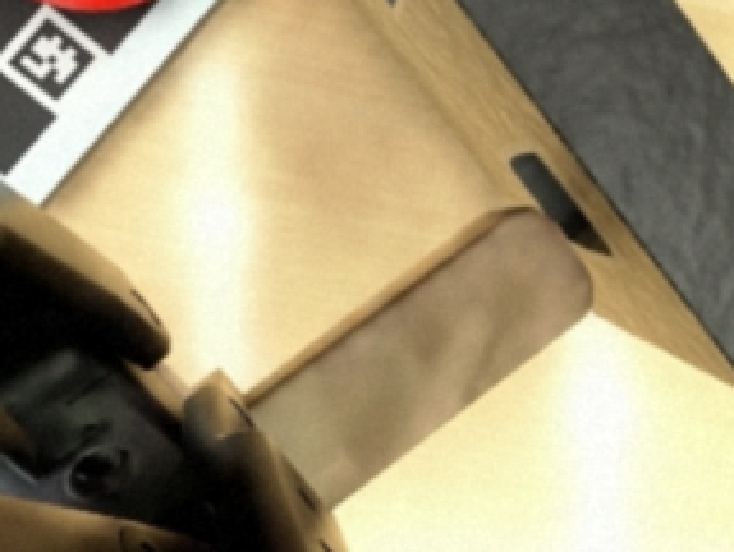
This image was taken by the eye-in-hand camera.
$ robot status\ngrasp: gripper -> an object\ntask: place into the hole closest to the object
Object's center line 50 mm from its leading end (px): (351, 404)
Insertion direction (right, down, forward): [0.77, -0.63, 0.08]

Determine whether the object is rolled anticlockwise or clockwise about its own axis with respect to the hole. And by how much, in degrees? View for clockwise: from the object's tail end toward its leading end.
Clockwise, 2.4°

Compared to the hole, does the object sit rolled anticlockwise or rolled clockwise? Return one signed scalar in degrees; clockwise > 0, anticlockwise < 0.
2.4
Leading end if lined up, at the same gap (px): (524, 229)
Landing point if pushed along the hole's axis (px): (576, 218)
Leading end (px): (544, 245)
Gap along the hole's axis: 8.8 mm
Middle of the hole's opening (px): (555, 203)

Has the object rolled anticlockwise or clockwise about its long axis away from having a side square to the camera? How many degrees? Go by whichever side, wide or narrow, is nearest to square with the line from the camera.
Clockwise, 17.6°

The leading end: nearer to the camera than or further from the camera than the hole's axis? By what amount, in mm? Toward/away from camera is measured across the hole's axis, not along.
Hard to tell from this view: probably between 13.0 mm nearer and 2.0 mm nearer. A closer look or another angle would help.
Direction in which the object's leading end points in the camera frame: [0.76, -0.57, 0.31]

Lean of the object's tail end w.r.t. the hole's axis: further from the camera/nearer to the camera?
Nearer
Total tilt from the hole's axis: 13.5°
